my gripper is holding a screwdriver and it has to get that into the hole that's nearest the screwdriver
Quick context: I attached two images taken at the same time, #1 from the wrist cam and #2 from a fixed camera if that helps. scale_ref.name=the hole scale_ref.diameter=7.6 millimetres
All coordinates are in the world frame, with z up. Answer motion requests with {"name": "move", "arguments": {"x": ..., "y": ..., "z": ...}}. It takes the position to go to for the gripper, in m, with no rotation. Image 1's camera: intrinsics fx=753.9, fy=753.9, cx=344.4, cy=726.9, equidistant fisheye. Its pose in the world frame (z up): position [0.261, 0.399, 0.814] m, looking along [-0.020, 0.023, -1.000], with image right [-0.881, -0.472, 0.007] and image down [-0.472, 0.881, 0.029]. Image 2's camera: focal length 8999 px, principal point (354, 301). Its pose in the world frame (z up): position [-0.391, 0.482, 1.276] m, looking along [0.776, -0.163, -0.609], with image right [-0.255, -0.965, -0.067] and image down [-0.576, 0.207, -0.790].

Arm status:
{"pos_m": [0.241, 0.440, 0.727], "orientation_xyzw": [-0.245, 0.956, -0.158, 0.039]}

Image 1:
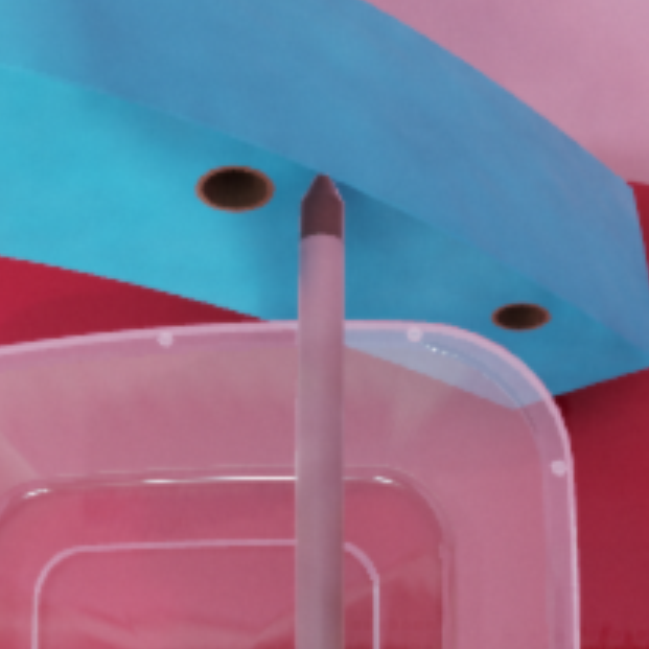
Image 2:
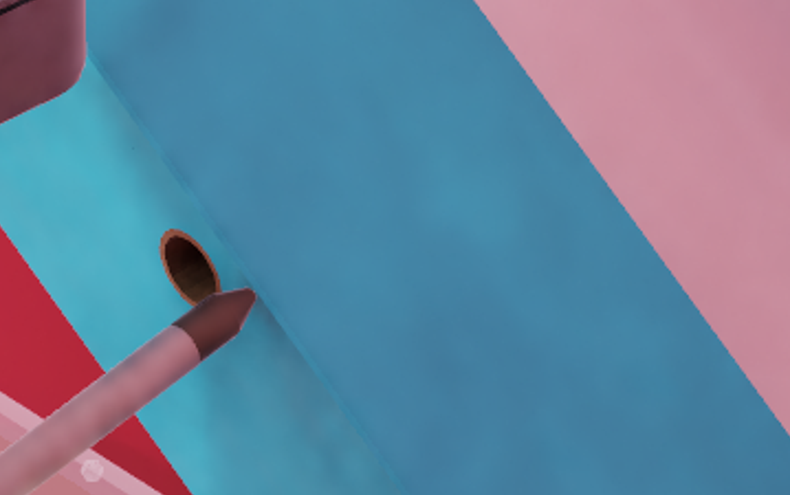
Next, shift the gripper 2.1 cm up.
{"name": "move", "arguments": {"x": 0.241, "y": 0.440, "z": 0.748}}
